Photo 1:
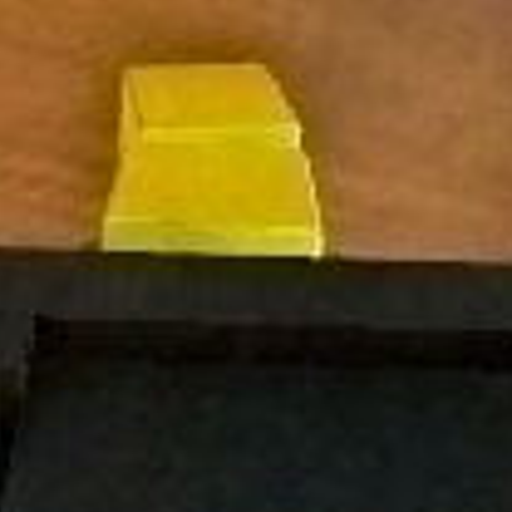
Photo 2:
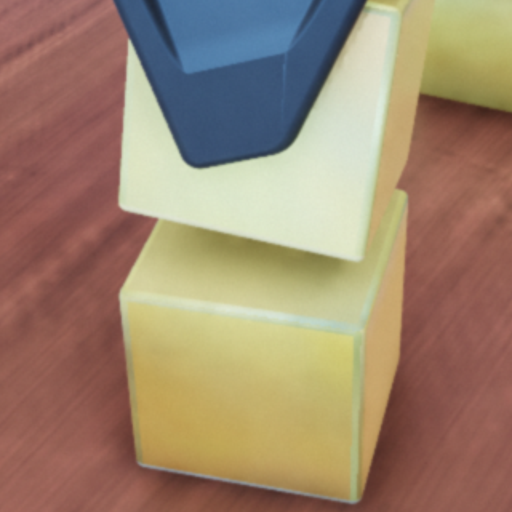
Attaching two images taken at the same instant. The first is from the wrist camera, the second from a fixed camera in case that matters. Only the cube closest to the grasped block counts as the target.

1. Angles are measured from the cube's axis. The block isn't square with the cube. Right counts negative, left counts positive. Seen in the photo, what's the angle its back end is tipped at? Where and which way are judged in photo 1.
9°

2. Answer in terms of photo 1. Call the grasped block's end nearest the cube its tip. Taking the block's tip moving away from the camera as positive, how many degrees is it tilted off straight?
8°

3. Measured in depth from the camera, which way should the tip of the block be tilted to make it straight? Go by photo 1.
Toward the camera

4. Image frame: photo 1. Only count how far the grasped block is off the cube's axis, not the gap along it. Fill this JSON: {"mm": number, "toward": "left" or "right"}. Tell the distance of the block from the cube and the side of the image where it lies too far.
{"mm": 2.6, "toward": "left"}

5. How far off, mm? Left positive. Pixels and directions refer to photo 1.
2.6 mm

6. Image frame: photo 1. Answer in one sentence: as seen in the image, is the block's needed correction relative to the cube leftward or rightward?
Its needed correction is rightward.
